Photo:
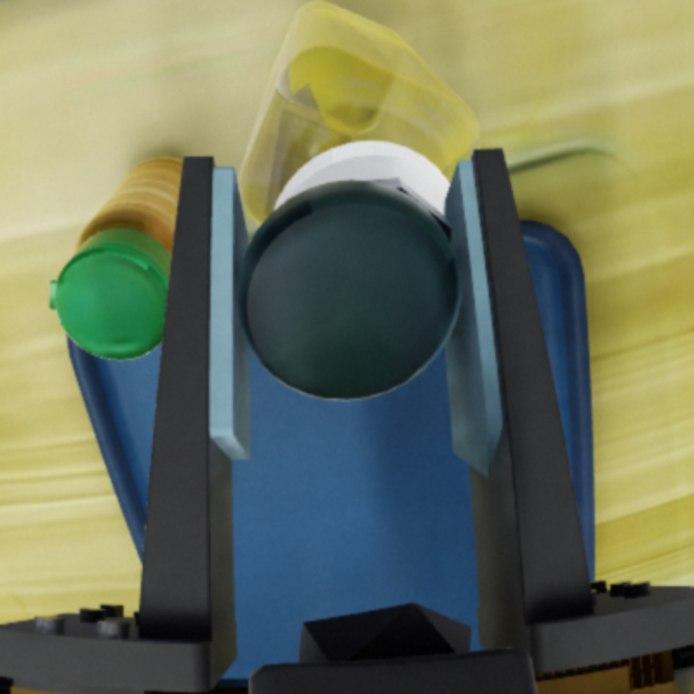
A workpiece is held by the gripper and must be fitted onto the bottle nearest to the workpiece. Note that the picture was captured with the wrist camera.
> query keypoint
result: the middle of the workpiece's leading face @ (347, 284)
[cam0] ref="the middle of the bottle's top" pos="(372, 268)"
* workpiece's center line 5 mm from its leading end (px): (349, 295)
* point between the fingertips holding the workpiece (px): (342, 202)
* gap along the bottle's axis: 4.2 mm
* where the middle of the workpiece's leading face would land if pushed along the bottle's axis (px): (346, 273)

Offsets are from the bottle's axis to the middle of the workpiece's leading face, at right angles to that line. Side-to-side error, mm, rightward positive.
-4.2 mm

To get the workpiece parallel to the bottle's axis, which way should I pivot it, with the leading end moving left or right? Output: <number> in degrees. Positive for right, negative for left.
1.4

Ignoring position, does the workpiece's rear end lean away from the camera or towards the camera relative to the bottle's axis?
towards

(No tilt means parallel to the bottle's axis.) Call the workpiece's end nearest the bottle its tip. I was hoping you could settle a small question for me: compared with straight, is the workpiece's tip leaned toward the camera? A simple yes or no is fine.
No

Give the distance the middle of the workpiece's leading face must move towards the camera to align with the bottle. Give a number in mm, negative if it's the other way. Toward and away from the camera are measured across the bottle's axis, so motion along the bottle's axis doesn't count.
0.2
